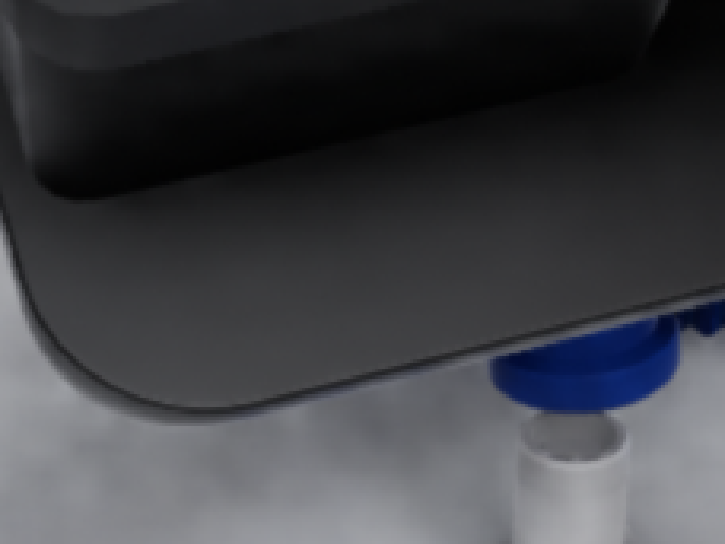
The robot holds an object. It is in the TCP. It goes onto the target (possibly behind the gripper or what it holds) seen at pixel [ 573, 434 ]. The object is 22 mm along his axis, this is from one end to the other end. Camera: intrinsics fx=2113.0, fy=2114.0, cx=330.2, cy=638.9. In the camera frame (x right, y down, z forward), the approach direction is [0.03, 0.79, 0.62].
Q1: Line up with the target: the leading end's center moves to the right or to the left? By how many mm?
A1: 0 mm

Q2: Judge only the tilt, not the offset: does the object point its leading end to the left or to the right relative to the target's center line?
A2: Right

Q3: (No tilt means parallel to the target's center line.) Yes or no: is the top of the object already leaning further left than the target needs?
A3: yes

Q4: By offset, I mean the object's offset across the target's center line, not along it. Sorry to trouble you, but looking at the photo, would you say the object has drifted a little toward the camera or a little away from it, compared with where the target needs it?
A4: away

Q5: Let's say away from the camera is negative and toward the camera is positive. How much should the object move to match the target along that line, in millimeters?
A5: +5 mm

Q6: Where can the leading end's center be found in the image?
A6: [583, 366]

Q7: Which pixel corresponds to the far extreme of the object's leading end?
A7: [586, 318]

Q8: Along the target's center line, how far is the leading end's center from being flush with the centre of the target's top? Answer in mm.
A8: 3 mm

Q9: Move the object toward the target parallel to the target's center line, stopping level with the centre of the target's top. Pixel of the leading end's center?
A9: [581, 398]

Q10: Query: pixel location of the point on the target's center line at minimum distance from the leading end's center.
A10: [575, 401]
